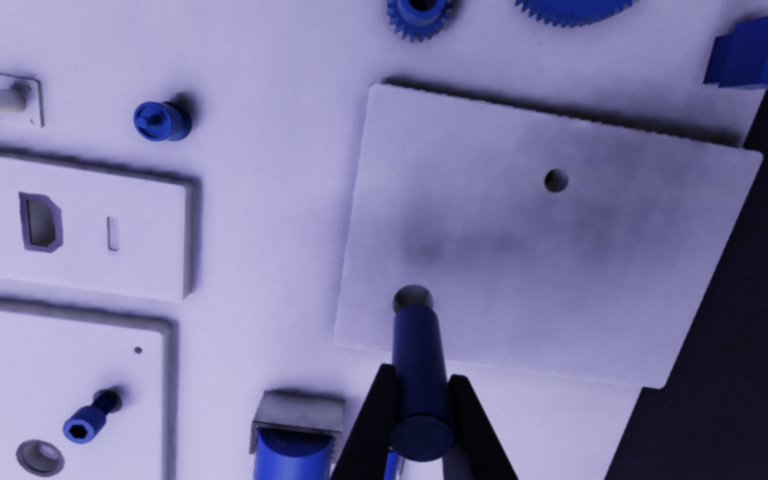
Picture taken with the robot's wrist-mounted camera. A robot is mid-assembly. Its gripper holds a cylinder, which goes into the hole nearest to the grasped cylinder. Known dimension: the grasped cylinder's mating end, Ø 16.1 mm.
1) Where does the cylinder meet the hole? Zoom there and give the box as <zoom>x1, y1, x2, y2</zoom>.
<zoom>310, 220, 540, 450</zoom>
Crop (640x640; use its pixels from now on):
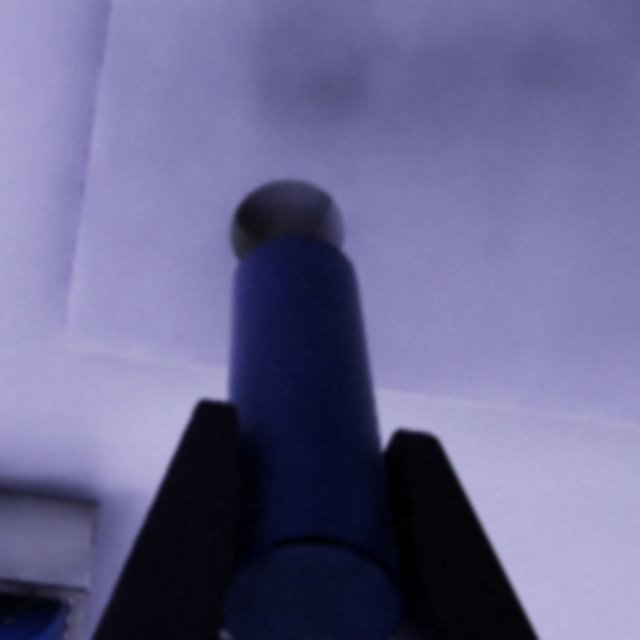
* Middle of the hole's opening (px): (287,232)
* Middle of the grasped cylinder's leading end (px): (294,286)
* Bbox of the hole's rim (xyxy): [230, 181, 344, 283]
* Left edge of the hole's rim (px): (231,243)
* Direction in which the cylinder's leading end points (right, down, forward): [0.04, -0.37, 0.93]
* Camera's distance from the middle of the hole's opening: 16.7 cm
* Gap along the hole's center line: 23 mm
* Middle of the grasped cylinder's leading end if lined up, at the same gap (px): (303,310)
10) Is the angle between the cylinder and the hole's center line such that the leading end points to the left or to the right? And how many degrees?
4° right
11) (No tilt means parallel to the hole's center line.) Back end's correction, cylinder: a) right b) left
a
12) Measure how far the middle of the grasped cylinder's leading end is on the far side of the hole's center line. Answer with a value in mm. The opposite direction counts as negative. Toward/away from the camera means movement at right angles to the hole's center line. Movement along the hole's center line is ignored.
-4
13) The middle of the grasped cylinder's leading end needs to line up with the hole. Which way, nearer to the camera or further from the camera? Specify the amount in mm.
4 mm further
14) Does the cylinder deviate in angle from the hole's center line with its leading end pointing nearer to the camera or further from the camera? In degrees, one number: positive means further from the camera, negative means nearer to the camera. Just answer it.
-4
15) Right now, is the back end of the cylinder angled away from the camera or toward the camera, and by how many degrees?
Away from the camera, 4 degrees
